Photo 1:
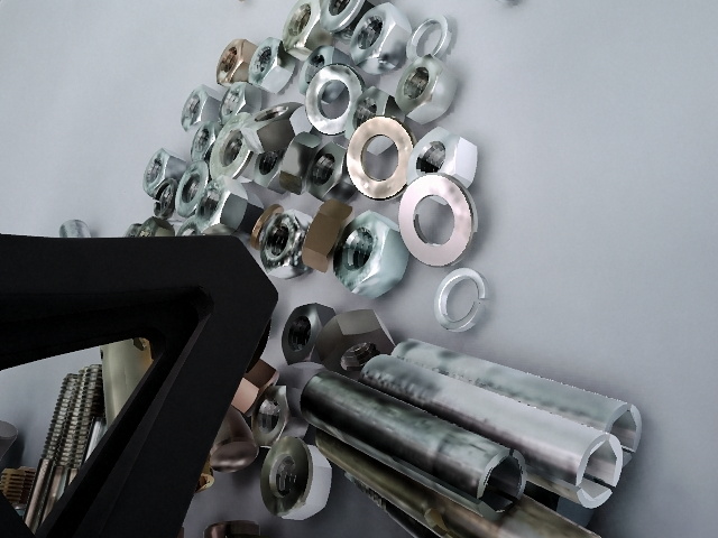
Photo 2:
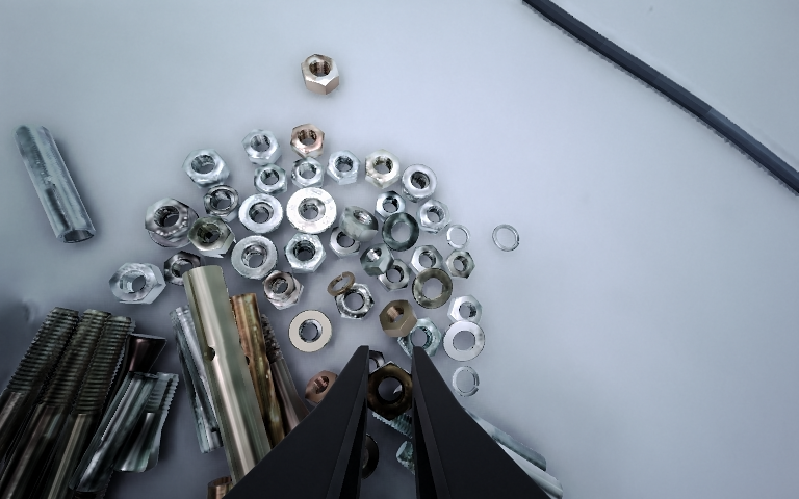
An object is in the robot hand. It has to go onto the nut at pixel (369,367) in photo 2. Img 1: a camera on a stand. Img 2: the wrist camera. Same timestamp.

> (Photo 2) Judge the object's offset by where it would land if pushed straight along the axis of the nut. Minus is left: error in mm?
5.5 mm
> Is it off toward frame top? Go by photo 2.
No
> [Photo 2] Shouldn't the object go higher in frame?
Yes
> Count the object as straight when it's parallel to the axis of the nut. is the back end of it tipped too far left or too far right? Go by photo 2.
left
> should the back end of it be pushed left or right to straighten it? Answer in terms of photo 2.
right
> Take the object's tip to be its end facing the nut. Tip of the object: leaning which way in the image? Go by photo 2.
Right
